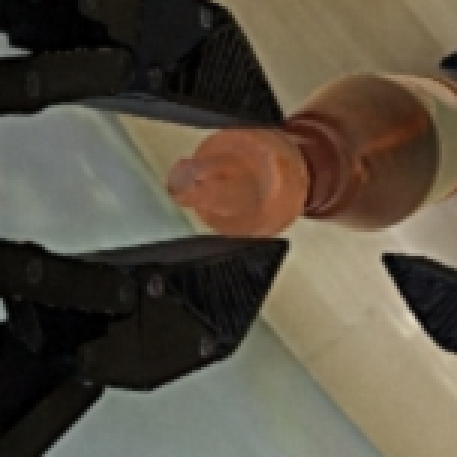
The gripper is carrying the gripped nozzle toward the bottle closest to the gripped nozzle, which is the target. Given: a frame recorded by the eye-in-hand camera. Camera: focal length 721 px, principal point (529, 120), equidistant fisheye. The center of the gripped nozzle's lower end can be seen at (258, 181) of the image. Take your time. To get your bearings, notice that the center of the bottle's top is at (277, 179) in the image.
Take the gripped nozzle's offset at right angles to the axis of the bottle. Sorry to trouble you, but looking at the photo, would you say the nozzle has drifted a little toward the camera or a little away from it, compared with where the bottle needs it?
away
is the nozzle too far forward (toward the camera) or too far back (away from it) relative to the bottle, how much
too far back, 3.9 mm
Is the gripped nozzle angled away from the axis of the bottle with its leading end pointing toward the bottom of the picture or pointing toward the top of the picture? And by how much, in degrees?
down, 6°
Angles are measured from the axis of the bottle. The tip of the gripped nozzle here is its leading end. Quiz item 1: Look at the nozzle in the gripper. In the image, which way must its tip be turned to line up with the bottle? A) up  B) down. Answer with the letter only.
A
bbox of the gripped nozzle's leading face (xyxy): [210, 125, 309, 238]
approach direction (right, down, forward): [0.08, -0.03, 1.00]
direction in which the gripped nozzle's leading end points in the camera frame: [0.08, 0.08, 0.99]
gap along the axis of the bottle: 4.9 mm
